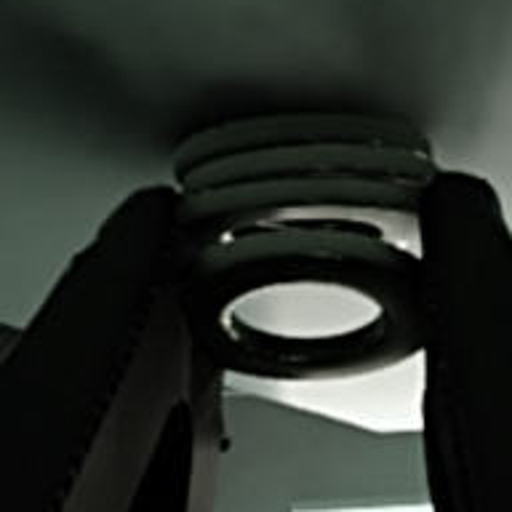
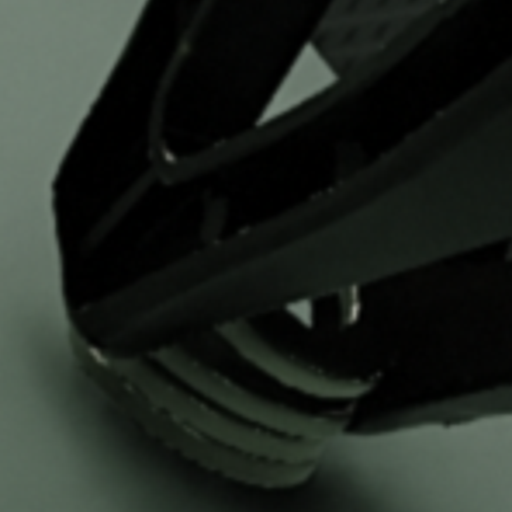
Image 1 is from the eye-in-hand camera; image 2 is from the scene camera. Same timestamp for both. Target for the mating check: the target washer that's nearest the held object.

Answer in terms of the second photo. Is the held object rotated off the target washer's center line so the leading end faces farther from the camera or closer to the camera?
farther

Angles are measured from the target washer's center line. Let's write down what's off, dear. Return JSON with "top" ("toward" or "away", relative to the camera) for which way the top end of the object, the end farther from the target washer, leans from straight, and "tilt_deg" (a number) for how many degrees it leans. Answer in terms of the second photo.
{"top": "toward", "tilt_deg": 16}

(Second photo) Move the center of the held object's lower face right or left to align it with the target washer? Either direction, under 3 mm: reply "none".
none

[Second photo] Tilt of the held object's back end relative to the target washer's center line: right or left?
right

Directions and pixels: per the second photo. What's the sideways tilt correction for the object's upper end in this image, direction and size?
Left, 12°
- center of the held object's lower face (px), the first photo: (307, 300)
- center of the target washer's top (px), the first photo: (306, 237)
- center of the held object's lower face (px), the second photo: (278, 276)
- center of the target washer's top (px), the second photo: (239, 326)
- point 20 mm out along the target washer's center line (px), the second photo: (398, 81)
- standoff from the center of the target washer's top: 4.7 mm
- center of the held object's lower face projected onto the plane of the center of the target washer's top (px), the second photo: (242, 331)
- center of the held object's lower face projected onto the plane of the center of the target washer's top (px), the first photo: (305, 236)
